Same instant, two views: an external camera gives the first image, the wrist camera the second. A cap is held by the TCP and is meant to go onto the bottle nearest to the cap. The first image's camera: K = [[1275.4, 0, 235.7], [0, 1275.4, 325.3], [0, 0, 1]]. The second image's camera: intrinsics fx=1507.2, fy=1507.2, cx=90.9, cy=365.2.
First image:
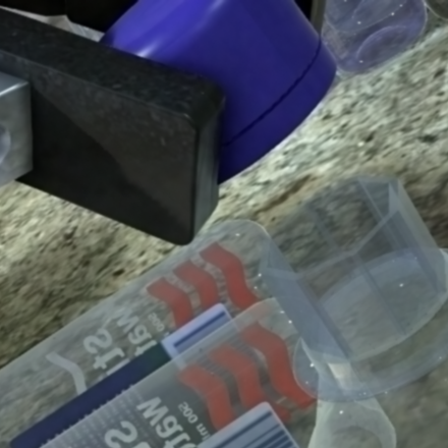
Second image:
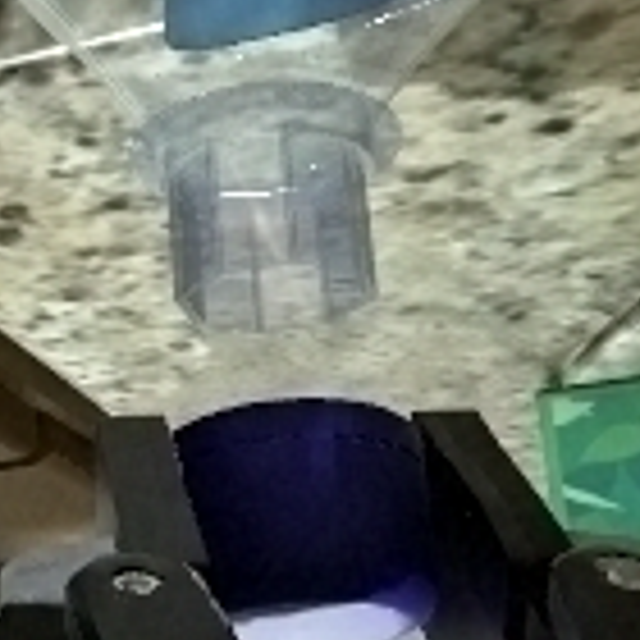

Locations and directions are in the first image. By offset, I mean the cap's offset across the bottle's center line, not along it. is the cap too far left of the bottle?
yes
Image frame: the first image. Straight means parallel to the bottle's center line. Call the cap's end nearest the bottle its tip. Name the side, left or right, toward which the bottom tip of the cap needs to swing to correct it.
left
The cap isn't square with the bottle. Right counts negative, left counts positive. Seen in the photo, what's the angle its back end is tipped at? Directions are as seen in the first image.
5°
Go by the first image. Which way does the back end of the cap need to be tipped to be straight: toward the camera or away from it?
The back end needs to be tipped toward the camera.
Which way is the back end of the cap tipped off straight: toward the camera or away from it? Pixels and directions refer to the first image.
The back end is tipped away from the camera.
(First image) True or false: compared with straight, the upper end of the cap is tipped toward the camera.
False
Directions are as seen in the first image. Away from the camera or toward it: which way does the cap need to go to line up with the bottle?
toward
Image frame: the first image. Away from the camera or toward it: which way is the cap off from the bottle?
away
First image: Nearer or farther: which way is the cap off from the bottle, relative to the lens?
Farther
